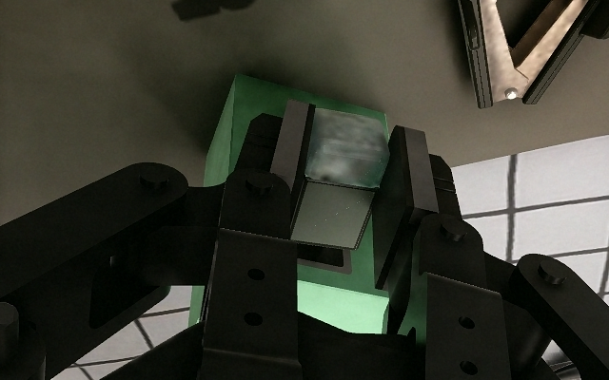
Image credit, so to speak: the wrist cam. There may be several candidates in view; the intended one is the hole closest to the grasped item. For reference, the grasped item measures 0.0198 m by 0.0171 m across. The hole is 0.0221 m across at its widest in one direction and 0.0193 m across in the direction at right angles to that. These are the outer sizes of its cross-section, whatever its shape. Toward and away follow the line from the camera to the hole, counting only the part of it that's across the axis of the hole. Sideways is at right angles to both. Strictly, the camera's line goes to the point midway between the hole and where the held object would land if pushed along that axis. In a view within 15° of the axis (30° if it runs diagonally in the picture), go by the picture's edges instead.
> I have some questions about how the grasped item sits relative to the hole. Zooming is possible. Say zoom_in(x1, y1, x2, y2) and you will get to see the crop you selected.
zoom_in(180, 110, 400, 330)
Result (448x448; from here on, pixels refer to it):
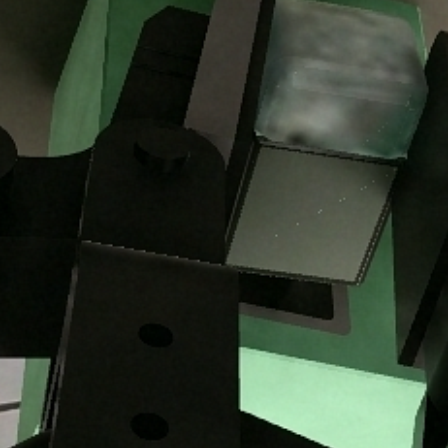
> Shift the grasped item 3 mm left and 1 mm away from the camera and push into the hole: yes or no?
No. Swing the grasped item's rear end 9° right and 4° toward the camera, pivoting on its leading end. Then make that move, and slide it straight in.
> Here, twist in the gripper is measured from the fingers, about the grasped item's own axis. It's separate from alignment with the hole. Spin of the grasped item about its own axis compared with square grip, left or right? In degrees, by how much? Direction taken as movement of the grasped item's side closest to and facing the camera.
9° right
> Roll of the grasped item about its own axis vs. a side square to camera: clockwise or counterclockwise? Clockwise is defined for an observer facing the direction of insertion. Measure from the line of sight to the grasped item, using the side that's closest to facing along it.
counterclockwise
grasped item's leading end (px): (283,236)
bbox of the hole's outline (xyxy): [174, 178, 334, 321]
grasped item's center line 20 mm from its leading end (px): (322,117)
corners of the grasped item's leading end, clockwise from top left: (207,184), (349,205), (362,291), (210,271)
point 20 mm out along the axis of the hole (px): (308,149)
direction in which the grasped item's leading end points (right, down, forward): [-0.23, 0.76, 0.61]
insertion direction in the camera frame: [-0.34, 0.66, 0.67]
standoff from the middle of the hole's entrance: 6 mm
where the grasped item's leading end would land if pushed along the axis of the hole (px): (267,264)
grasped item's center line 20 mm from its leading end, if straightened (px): (341,133)
